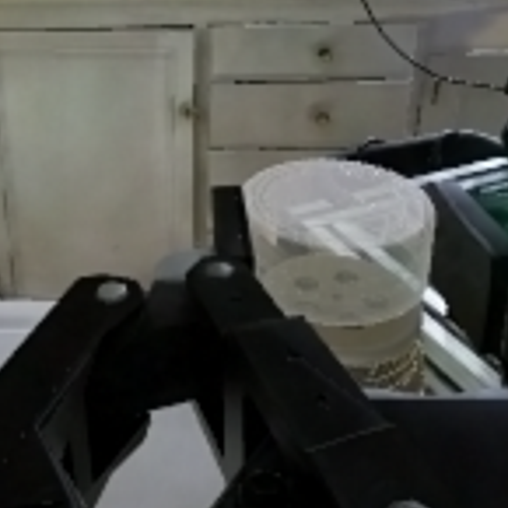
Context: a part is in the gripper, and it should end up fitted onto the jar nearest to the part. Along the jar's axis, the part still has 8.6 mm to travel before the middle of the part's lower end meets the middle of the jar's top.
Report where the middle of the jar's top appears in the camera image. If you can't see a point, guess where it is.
(337, 297)
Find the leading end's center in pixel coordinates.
(329, 266)
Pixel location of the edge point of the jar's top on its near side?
(333, 351)
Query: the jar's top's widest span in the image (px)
170
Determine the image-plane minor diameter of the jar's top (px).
98
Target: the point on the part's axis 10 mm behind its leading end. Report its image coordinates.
(332, 229)
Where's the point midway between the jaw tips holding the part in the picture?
(328, 215)
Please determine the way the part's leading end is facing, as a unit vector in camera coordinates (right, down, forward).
[0.04, 0.92, 0.39]
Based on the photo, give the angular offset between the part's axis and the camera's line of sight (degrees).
56.5
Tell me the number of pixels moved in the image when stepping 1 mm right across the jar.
4.3
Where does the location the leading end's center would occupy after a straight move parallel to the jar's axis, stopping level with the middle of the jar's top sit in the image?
(327, 296)
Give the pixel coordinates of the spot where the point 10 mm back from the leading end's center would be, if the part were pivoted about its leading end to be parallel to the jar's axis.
(332, 229)
